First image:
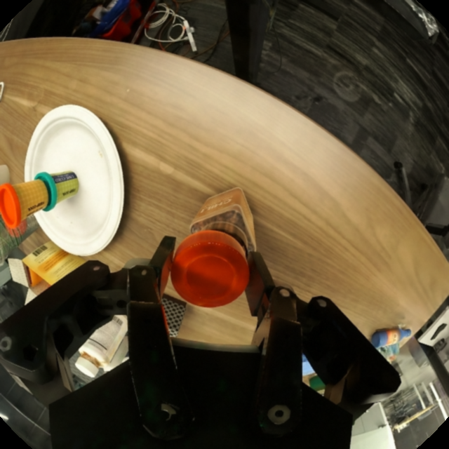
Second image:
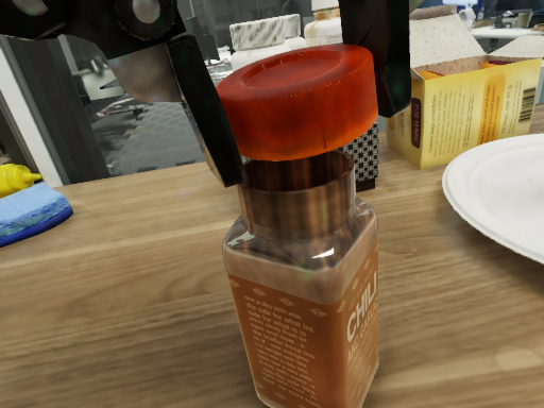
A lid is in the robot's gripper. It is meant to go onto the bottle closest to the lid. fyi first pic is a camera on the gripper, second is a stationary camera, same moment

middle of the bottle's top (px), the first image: (219, 254)
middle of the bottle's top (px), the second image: (293, 166)

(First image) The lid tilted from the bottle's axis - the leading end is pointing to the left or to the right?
left

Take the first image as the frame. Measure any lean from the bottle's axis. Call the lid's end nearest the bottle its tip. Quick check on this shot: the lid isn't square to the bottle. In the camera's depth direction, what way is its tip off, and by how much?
Away from the camera, 5°

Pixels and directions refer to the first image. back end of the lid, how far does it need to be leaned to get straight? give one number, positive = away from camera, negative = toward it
+5°
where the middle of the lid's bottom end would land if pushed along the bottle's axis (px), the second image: (304, 162)
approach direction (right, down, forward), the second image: [0.14, 0.87, 0.46]
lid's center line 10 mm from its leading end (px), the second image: (294, 90)
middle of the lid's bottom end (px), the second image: (301, 122)
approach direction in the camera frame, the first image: [0.09, -0.36, 0.93]
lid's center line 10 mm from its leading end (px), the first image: (209, 272)
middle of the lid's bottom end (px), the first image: (209, 264)

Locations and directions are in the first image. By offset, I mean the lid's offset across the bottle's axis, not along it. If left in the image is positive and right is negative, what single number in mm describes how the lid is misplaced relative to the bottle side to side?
+5 mm

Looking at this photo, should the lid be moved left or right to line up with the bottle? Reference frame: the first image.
It should be moved right.
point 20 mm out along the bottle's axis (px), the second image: (285, 101)
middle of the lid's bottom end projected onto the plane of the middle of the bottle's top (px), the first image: (212, 254)
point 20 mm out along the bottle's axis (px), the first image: (216, 271)

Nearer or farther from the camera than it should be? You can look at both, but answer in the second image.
farther

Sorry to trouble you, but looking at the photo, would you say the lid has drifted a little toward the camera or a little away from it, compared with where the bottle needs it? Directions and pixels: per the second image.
away
